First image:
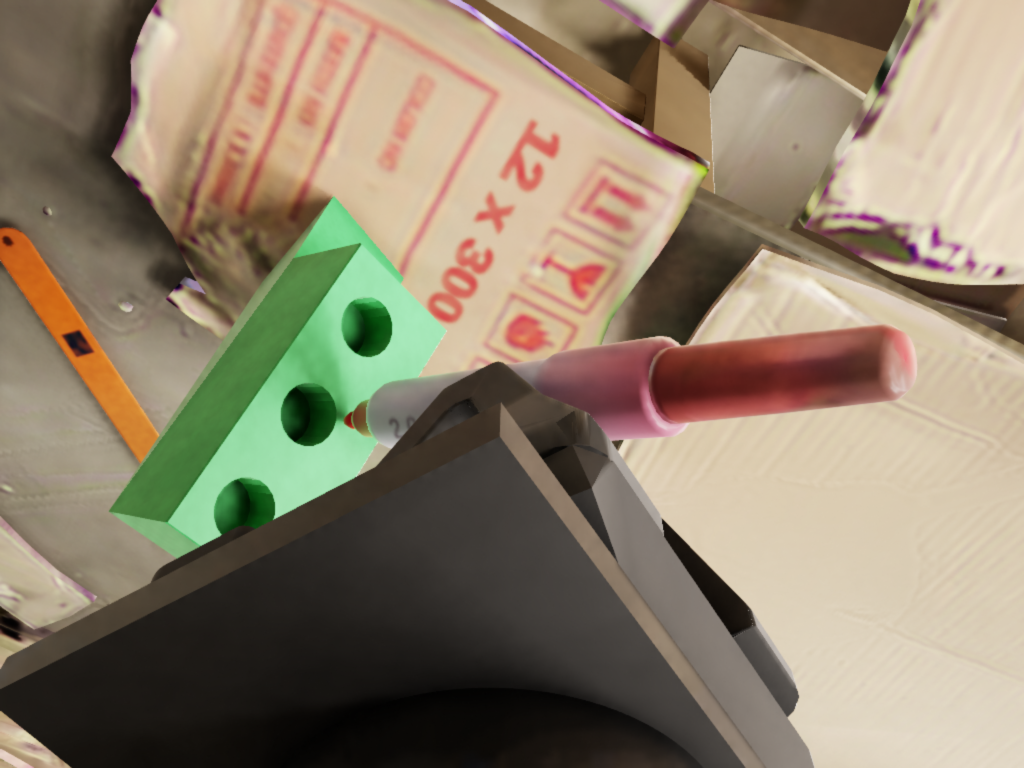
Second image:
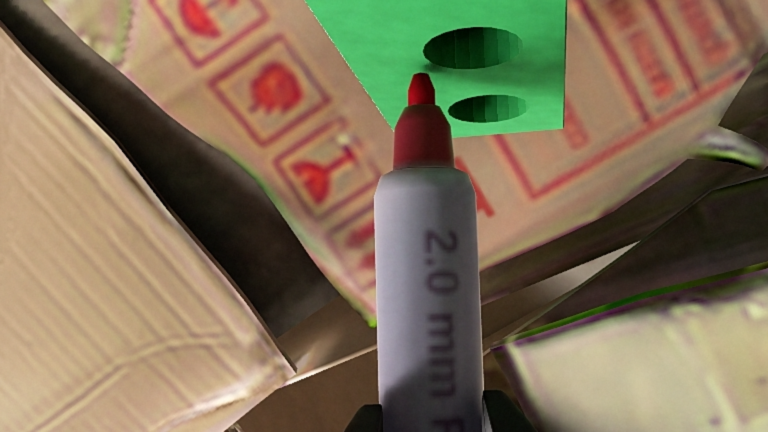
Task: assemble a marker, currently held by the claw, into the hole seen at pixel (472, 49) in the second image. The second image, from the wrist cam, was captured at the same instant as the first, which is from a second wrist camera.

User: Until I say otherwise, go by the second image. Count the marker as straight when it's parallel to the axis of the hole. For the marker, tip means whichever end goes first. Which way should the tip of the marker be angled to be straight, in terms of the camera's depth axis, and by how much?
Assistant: Away from the camera, 5°
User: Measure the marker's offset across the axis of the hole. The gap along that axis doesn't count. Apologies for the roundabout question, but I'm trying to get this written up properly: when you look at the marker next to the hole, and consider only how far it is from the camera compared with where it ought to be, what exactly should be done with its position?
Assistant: Move it closer to the camera
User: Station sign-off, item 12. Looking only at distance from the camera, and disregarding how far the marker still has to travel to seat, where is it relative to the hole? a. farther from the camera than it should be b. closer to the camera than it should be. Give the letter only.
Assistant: a
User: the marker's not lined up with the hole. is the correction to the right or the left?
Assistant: to the right
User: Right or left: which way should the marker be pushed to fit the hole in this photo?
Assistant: It should be pushed to the right.
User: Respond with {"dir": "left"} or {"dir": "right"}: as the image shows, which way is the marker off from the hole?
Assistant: {"dir": "left"}
